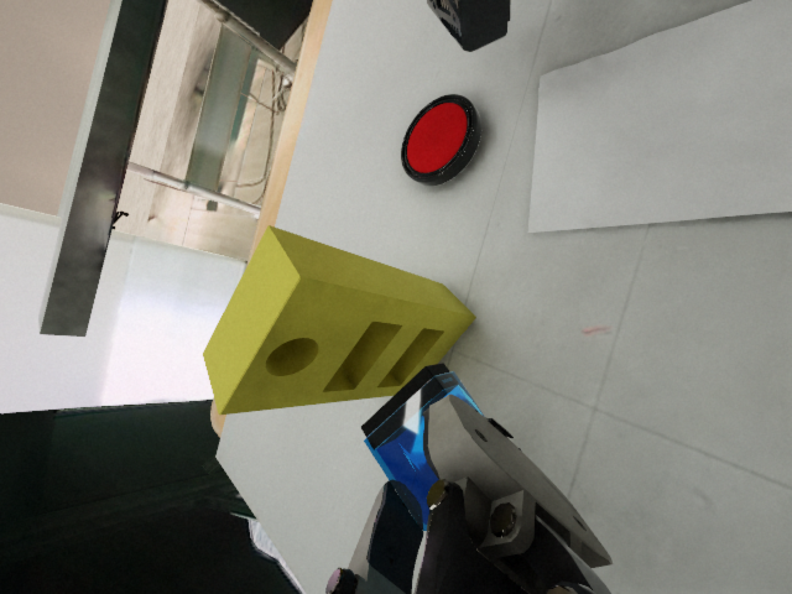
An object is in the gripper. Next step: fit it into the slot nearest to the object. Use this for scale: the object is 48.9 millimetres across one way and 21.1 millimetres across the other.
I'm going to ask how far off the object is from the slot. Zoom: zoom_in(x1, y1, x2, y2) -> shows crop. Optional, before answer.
zoom_in(290, 260, 500, 470)
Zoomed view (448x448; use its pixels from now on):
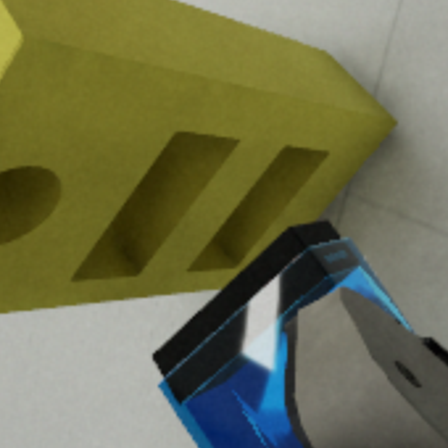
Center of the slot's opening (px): [155, 210]
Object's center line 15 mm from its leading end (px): [276, 345]
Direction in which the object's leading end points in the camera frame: [-0.55, -0.72, 0.43]
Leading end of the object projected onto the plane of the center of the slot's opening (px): [165, 180]

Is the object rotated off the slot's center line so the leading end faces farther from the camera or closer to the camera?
Closer

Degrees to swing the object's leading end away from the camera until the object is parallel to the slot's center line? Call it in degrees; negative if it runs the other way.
10

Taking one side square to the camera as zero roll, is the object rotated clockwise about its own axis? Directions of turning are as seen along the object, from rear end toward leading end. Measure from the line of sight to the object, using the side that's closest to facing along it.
No

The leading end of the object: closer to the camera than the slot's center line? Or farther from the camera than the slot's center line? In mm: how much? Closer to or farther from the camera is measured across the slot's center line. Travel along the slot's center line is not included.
Closer, 9.1 mm

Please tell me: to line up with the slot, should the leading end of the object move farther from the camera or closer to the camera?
Farther

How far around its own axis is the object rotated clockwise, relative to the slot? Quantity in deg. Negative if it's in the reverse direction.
2

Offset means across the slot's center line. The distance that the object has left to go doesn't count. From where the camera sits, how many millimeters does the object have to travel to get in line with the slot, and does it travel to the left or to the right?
6.2 mm, to the left
